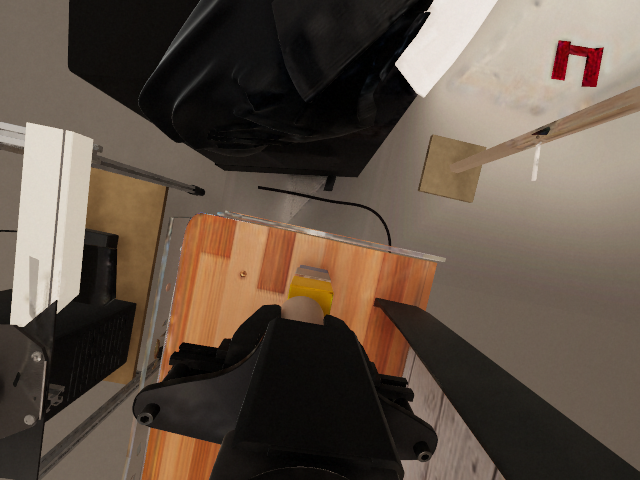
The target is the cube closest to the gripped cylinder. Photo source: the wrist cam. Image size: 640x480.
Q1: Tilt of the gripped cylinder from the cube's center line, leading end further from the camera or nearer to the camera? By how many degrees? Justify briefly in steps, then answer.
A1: Leading end at [300, 316]
10 mm back along its center line: [300, 325]
If it were straight, that would be at [300, 322]
The difference has a component of 2.6 px further from the camera
At about 1.63 px/mm, that's 2.6 / 1.63 = 1.6 mm
Its back end leans asin(1.6 / 10) = 9° that way, so its leading end points nearer to the camera
Final answer: nearer, 9°
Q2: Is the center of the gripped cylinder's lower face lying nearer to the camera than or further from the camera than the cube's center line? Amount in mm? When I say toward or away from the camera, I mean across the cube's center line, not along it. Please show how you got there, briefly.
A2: Leading end at [300, 316], cube at [308, 309]
Gap along the axis ≈ 4.9 mm
Pushed straight on, it lands at [301, 313]
Its miss has a component of 4.8 px further from the camera
Scale that way ≈ 1.48 px/mm
Offset = 4.8 / 1.48 = 3.2 mm
Final answer: further, 3.2 mm
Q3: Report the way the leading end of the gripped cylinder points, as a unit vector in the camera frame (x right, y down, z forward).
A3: [-0.03, -0.22, 0.97]
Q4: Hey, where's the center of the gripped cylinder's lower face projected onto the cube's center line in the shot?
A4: [308, 312]
